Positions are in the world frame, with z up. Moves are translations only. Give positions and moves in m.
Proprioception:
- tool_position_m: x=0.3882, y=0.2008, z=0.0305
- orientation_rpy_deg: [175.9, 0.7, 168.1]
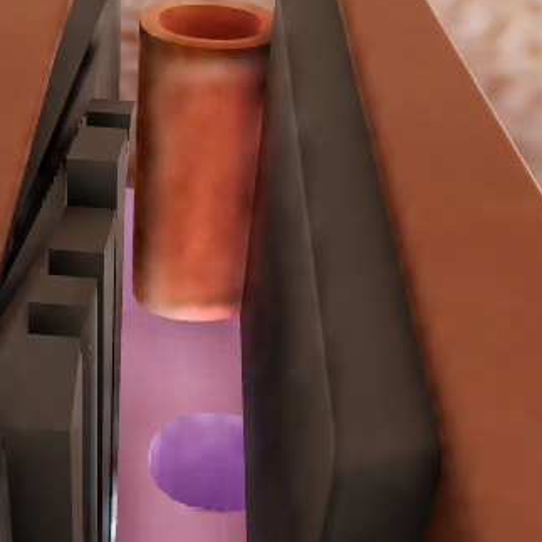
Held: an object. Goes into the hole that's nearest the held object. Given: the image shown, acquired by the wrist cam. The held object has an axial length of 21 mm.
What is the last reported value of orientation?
[175.9, 0.7, 168.1]
